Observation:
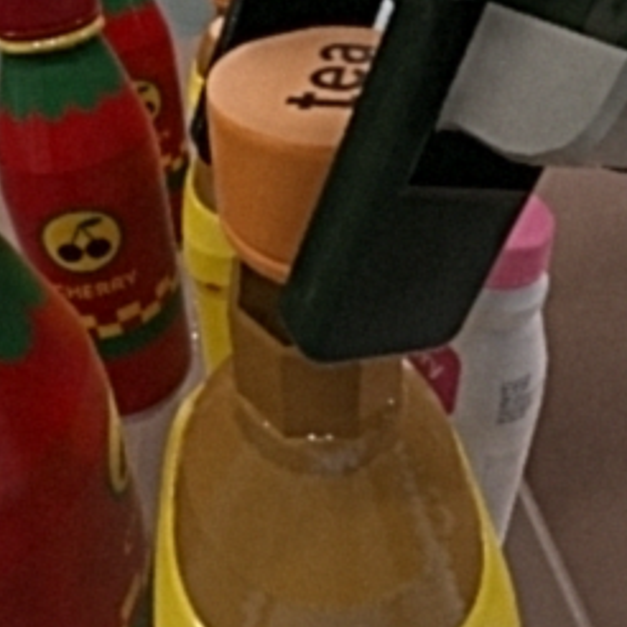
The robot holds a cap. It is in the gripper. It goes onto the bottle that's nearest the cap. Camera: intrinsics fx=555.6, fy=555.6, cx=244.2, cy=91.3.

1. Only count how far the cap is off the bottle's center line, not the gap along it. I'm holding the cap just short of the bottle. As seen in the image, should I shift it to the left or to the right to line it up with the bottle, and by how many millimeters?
To the left, 2.7 mm
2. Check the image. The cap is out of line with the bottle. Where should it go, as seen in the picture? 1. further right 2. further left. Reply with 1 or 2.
2
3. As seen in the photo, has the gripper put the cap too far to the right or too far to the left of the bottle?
It has put it too far to the right.
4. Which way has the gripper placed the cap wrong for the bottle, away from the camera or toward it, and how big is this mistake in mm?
Away from the camera, 3.4 mm.
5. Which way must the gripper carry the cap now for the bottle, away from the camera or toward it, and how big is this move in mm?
Toward the camera, 3.4 mm.
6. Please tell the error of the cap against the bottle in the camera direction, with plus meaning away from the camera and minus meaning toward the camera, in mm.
+3.4 mm
